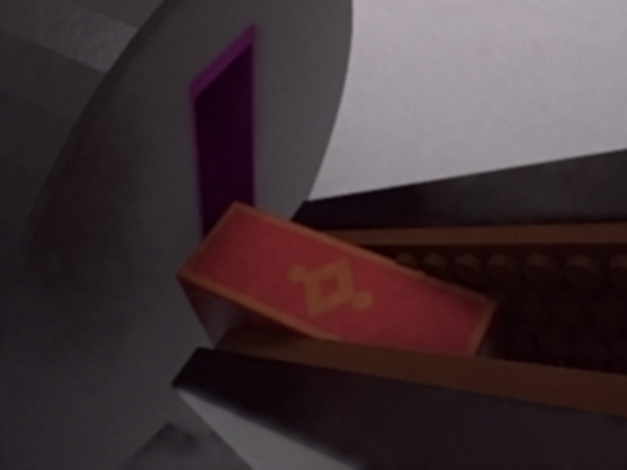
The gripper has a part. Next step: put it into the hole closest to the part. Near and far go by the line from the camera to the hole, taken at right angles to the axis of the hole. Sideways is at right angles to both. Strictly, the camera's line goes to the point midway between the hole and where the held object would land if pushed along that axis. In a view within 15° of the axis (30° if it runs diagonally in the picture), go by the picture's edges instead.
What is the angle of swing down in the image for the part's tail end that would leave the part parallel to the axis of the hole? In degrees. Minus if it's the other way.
2
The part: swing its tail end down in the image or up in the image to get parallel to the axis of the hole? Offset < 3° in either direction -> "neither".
neither
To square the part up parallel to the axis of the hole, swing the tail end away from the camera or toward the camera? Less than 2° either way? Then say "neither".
away
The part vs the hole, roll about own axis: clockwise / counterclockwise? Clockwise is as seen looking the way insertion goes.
counterclockwise
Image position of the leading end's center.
[255, 341]
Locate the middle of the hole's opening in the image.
[229, 191]
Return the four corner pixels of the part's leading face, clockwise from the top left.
[234, 198], [312, 388], [271, 458], [172, 274]
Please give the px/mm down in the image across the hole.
7.7
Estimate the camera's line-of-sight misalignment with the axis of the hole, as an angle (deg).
68
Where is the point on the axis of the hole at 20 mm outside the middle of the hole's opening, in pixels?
[360, 250]
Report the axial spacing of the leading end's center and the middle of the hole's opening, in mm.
12
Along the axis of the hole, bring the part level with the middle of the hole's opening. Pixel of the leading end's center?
[172, 299]
